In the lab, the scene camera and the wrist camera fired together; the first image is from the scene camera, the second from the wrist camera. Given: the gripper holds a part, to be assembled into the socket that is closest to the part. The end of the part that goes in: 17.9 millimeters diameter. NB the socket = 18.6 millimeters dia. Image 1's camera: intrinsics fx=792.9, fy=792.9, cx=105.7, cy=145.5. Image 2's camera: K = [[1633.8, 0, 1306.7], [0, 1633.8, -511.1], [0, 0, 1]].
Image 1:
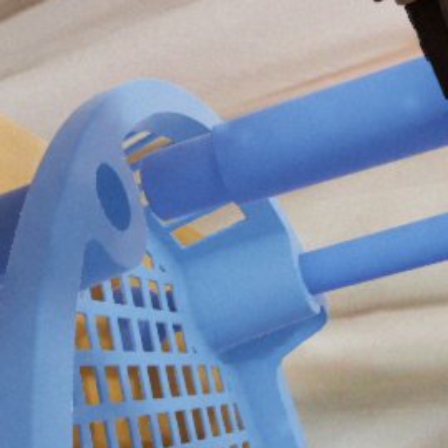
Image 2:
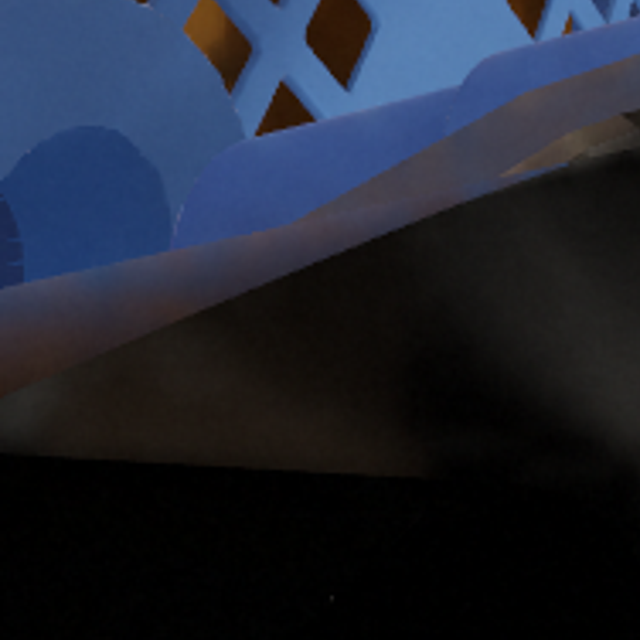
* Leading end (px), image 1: (152, 188)
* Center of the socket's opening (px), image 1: (113, 197)
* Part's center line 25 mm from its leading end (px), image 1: (245, 159)
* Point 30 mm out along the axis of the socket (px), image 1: (218, 161)
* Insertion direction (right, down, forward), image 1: [-0.87, 0.32, 0.37]
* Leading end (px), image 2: (241, 270)
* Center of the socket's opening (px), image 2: (79, 260)
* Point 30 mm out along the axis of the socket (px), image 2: (476, 173)
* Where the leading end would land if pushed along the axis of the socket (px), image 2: (79, 306)
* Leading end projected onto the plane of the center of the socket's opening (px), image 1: (111, 203)
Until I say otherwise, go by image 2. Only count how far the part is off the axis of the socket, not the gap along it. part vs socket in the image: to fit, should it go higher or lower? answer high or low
high
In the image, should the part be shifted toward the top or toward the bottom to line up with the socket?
Toward the top
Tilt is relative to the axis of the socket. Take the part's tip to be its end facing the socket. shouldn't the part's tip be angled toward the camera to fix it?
no
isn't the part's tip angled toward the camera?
yes
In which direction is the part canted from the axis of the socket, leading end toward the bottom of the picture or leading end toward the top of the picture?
Down
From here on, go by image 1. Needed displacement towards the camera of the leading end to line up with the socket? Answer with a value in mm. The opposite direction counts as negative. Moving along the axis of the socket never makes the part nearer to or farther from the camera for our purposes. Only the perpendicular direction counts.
-3
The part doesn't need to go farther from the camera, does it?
Yes, it does.
